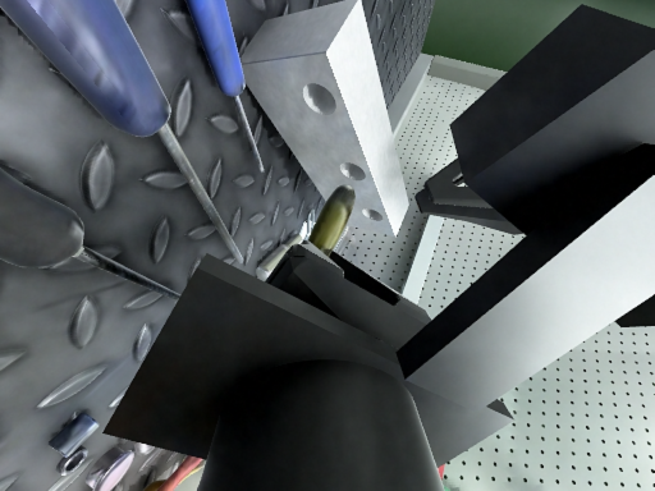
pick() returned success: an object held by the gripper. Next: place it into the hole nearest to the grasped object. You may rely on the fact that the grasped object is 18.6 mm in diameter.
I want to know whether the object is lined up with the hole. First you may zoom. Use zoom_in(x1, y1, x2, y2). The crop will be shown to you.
zoom_in(270, 120, 400, 250)
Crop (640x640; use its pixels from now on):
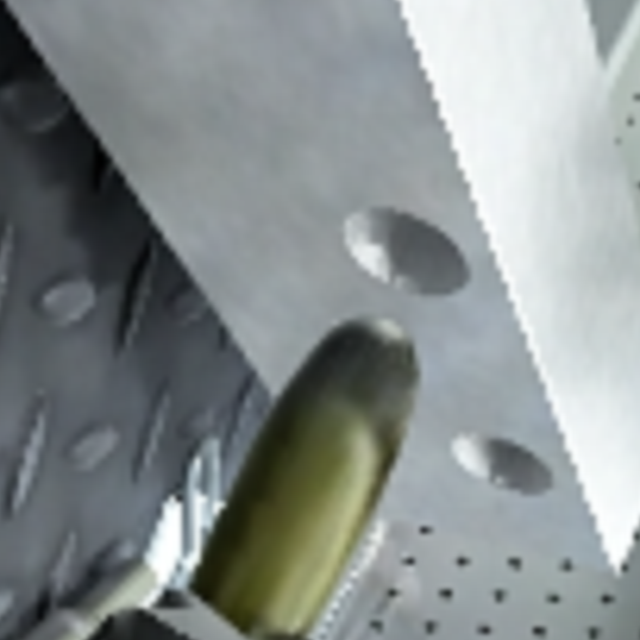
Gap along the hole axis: 16.9 mm
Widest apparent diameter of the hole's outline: 135 px
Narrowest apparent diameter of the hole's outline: 72 px
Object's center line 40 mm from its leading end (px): [261, 587]

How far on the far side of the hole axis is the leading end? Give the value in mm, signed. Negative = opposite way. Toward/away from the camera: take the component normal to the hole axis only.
-6.0
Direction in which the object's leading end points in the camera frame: [0.41, -0.87, 0.29]
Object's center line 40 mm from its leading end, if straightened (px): [258, 589]
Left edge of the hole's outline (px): [344, 223]
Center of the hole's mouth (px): [405, 253]
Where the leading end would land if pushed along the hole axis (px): [428, 239]
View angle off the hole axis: 59 deg
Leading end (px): [380, 337]
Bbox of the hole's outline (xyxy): [343, 207, 468, 296]
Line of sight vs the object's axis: 61 deg
